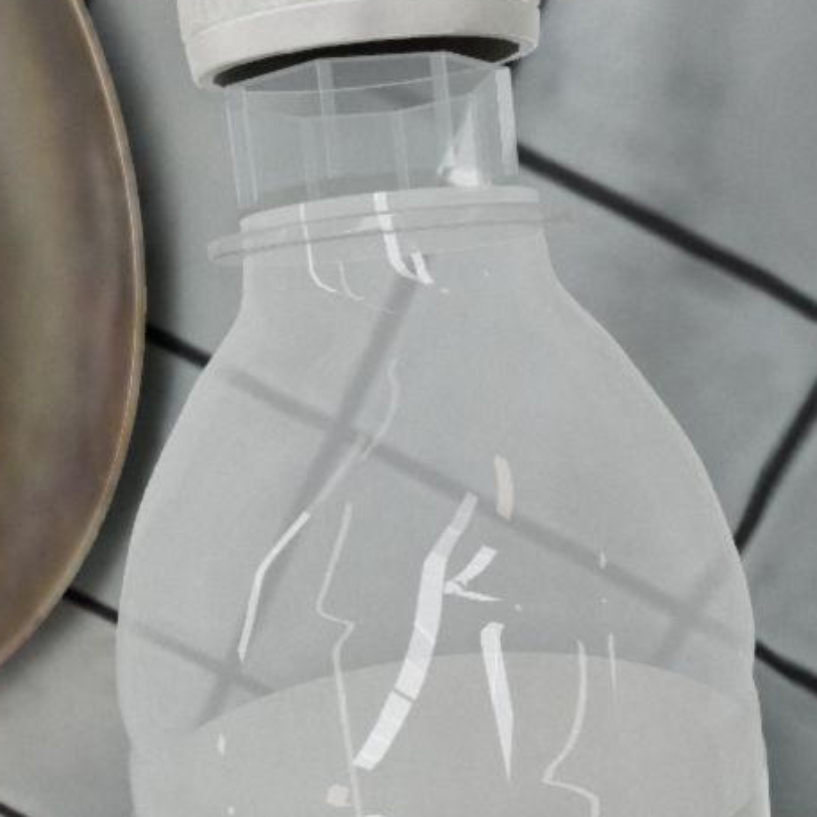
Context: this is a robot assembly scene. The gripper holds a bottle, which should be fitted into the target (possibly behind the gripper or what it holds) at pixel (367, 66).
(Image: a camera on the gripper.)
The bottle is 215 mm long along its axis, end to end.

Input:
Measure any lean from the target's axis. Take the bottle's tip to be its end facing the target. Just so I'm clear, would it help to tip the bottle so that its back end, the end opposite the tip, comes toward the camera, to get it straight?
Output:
No

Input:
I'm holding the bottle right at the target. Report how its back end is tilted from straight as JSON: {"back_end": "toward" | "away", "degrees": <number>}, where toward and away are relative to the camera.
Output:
{"back_end": "toward", "degrees": 5}

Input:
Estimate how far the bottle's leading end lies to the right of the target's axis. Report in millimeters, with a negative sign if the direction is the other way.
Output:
0

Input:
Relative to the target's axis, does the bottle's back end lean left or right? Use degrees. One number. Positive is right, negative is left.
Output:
-1

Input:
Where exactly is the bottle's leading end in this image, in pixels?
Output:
[363, 89]

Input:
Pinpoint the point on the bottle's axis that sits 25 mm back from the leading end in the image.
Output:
[396, 388]

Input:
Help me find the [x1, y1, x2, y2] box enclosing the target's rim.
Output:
[212, 36, 517, 91]

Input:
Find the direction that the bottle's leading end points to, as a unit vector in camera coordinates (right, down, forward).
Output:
[-0.10, -0.98, -0.15]

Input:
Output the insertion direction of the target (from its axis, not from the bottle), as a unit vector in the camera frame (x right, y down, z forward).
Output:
[-0.11, -0.96, -0.24]

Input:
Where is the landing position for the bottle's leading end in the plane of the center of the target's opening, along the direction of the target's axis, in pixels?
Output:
[361, 64]
